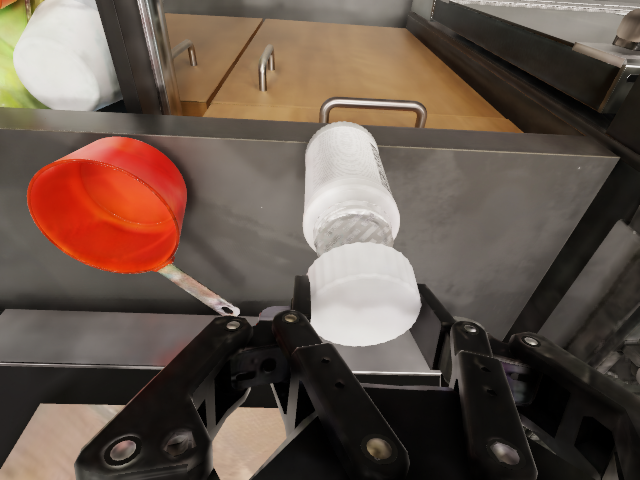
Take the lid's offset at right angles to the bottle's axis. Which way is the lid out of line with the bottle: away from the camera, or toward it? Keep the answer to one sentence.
It is out of line away from the camera.
